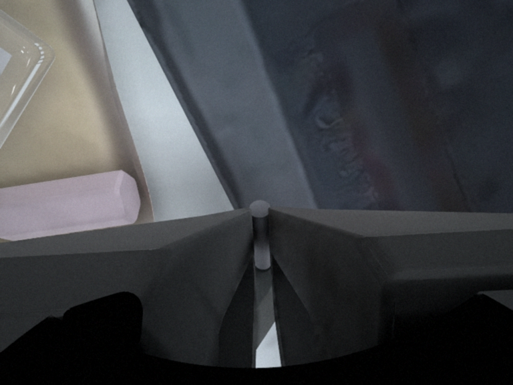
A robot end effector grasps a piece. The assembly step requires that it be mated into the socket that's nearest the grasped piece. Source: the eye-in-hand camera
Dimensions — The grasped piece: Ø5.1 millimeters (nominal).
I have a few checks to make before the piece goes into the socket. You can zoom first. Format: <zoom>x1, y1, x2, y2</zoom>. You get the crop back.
<zoom>220, 190, 330, 300</zoom>
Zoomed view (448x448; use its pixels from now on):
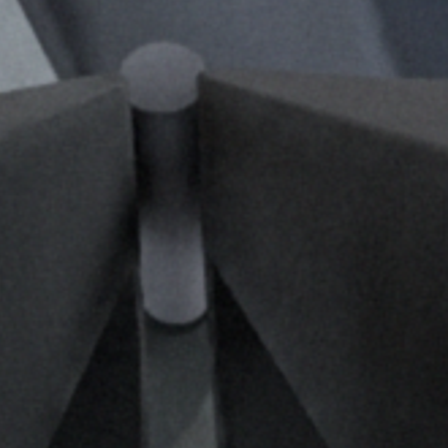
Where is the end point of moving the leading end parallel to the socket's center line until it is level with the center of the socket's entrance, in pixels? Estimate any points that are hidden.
(179, 321)
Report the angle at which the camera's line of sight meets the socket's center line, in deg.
26
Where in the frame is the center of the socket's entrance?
(173, 300)
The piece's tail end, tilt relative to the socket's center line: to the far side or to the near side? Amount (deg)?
1° to the far side
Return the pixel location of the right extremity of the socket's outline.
(212, 296)
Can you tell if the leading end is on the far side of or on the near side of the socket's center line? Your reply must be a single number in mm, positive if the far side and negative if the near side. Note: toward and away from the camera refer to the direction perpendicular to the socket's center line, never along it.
-1.7
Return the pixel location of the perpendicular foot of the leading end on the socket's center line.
(170, 270)
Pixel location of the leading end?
(176, 291)
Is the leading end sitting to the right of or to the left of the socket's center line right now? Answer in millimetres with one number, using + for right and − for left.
+0.3
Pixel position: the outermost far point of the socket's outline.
(169, 265)
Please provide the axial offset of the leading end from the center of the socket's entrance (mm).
4.8
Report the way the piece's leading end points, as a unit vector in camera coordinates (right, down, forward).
[0.05, 0.61, 0.79]
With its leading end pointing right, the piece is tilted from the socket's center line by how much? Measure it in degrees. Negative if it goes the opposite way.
-1
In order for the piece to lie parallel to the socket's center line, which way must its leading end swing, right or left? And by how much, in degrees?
1° right
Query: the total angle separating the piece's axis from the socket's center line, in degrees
1
